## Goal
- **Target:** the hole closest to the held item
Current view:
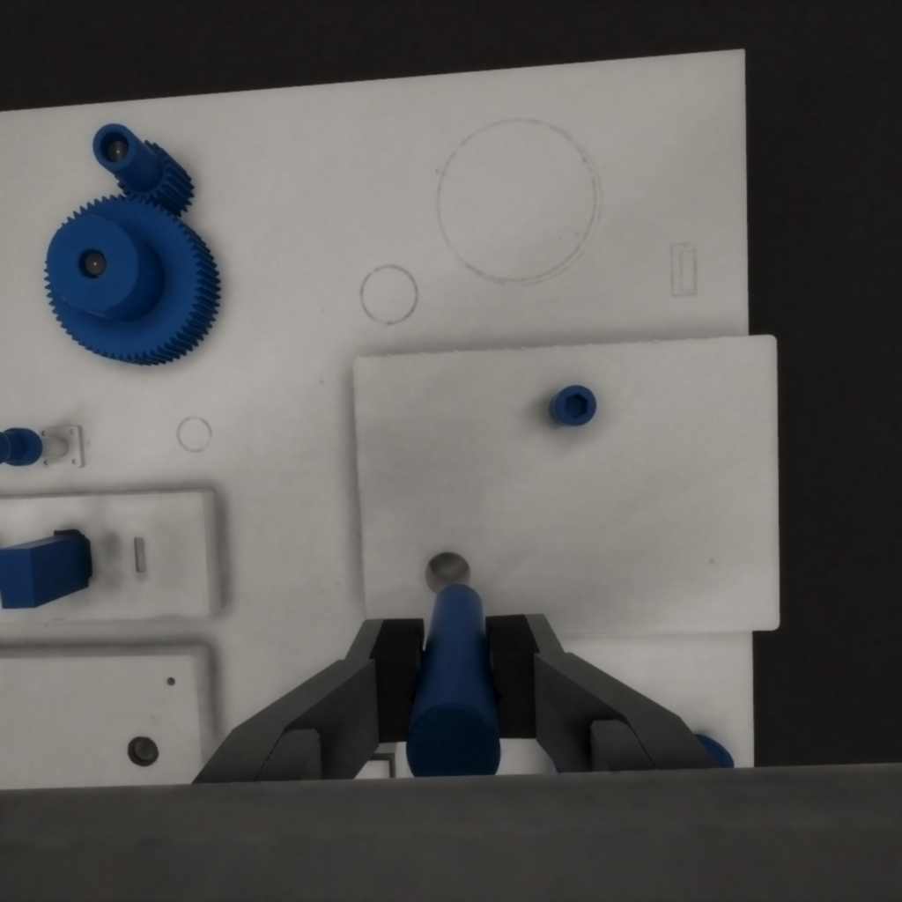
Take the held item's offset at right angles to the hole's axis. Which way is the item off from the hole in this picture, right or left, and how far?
Right, 4.3 mm
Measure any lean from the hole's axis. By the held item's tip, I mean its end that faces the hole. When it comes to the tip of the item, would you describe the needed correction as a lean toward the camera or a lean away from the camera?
Toward
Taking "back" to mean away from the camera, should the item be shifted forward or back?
forward
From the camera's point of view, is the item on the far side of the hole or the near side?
The far side
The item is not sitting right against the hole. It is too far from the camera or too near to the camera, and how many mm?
Too far from the camera, by 4.4 mm.
